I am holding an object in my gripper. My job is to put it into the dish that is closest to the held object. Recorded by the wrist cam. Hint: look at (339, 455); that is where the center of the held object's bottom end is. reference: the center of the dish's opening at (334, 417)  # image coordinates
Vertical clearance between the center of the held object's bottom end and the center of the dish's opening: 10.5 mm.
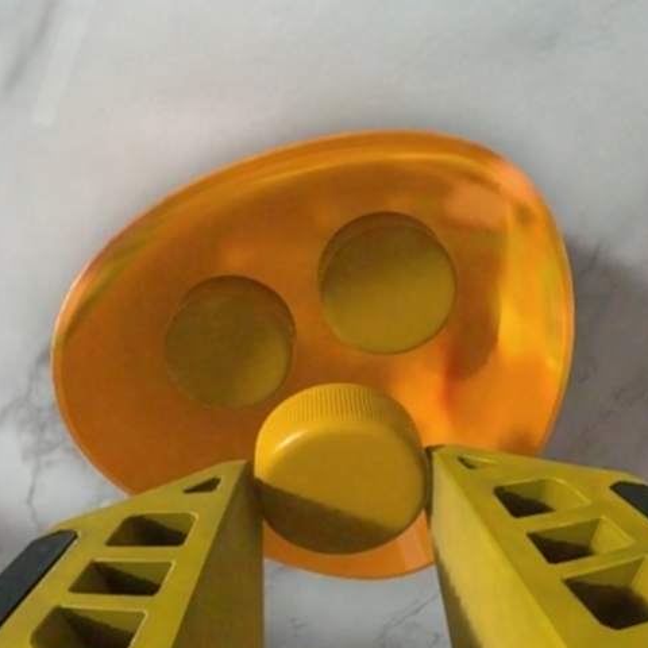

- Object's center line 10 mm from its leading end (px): (342, 490)
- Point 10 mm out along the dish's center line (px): (337, 450)
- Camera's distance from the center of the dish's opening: 10.5 cm
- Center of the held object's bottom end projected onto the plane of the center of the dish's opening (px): (336, 421)
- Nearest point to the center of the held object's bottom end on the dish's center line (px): (337, 452)
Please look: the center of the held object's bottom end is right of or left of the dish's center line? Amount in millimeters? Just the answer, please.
0.2 mm right
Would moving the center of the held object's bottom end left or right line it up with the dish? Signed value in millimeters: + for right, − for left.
-0.2
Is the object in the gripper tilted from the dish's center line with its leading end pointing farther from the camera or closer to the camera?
Farther
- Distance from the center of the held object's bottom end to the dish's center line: 1.0 mm
